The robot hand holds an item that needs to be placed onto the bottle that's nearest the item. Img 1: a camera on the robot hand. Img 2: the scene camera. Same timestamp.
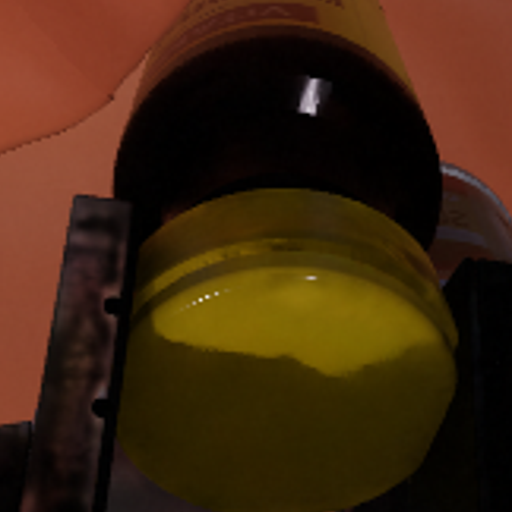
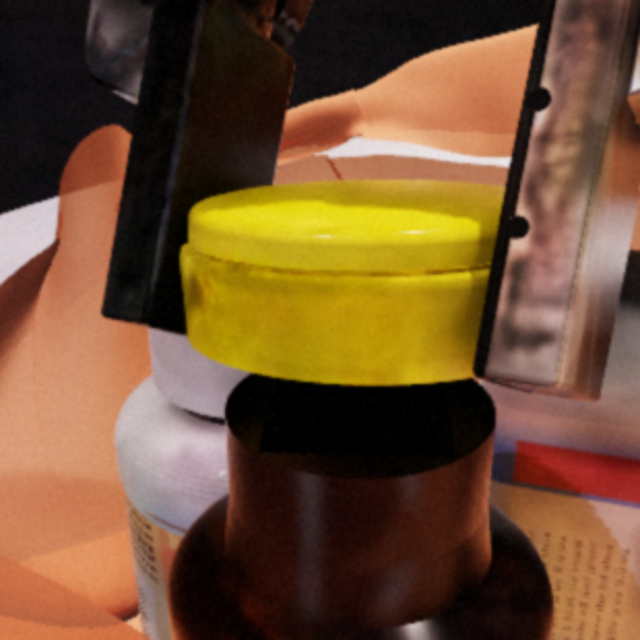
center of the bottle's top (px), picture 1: [280, 287]
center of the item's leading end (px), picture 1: [278, 329]
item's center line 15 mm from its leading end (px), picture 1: [284, 417]
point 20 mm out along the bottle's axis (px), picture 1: [283, 373]
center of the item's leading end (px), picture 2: [362, 328]
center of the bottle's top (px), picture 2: [357, 405]
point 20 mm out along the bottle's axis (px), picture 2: [360, 244]
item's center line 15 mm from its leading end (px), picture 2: [366, 194]
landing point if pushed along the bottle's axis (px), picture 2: [361, 404]
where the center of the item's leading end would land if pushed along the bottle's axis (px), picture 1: [277, 289]

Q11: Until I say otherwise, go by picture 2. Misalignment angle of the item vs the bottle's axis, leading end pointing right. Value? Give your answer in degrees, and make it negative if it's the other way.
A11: 0

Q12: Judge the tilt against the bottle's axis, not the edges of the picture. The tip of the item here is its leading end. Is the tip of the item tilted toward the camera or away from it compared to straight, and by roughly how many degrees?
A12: Toward the camera, 9°

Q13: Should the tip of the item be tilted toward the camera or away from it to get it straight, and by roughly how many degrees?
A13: Away from the camera, 9°

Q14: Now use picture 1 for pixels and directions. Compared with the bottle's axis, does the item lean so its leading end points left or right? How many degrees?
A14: left, 1 degree
